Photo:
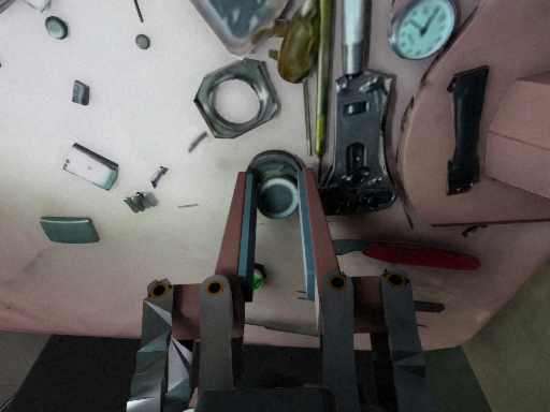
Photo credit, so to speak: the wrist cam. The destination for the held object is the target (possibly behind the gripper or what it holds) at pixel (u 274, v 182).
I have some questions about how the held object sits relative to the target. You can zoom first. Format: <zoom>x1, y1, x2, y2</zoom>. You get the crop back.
<zoom>220, 120, 350, 250</zoom>
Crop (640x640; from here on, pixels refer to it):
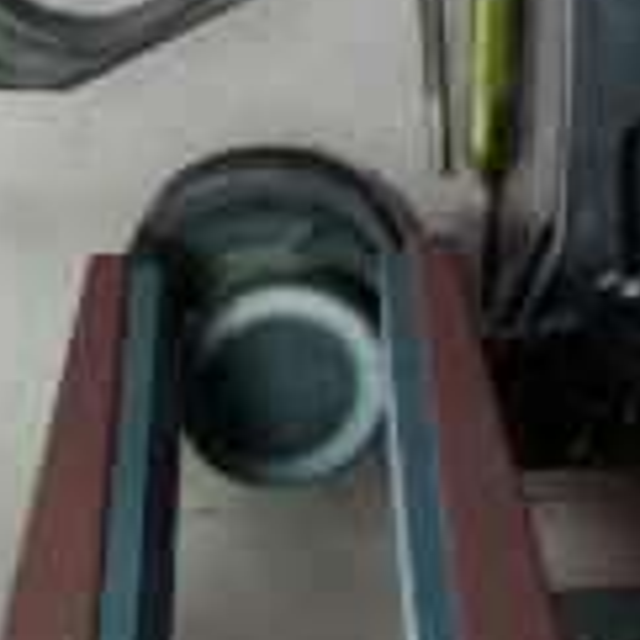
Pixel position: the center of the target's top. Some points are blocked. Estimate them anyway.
(267, 307)
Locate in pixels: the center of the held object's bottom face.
(282, 379)
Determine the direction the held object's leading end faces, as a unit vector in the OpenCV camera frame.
[0.02, -0.29, 0.96]
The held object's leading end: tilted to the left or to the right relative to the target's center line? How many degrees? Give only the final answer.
1 degree right
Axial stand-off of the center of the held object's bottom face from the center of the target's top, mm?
6.7 mm
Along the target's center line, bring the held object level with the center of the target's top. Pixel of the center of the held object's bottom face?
(283, 343)
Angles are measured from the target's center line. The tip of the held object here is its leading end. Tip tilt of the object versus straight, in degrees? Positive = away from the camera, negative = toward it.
+22°
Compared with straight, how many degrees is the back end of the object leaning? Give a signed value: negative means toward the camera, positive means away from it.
-22°
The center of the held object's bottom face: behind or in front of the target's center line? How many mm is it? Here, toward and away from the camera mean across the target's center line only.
4.8 mm behind
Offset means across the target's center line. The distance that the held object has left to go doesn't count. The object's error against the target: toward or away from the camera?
Away
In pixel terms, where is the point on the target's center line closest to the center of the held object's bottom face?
(266, 343)
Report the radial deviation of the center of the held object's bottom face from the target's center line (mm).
5.1
